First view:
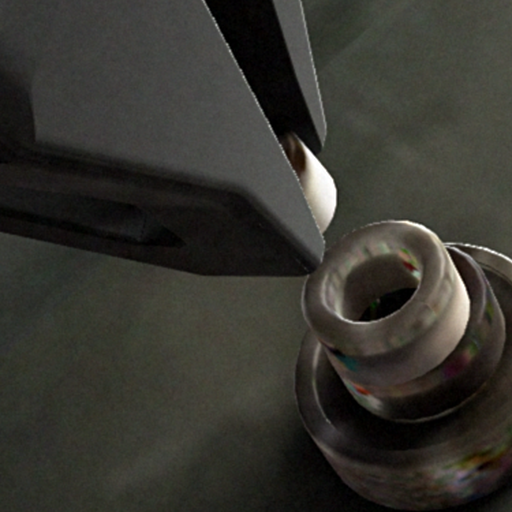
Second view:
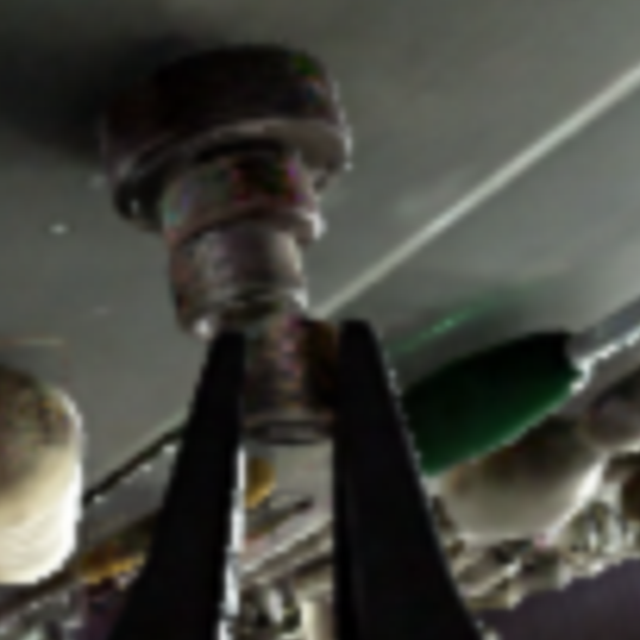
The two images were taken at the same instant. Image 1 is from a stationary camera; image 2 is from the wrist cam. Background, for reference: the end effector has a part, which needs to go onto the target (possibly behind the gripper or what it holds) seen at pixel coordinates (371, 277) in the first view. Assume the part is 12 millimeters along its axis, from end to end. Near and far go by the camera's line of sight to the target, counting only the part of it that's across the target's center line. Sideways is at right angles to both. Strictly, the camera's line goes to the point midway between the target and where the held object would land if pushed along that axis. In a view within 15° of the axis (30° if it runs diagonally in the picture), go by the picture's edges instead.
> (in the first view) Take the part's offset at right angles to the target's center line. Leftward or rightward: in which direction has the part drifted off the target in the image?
Leftward
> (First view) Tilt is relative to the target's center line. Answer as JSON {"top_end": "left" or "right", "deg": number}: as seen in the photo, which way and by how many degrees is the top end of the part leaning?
{"top_end": "left", "deg": 8}
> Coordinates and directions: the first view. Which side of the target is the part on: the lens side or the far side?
the far side
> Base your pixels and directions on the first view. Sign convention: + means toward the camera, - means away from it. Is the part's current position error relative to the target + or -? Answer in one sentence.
The error is -.
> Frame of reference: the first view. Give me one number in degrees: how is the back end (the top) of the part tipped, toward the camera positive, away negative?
+11°
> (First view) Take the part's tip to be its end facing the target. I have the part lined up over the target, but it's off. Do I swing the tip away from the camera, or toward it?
Toward the camera.
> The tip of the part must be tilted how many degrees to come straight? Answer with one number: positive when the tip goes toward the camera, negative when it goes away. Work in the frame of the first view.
+11°
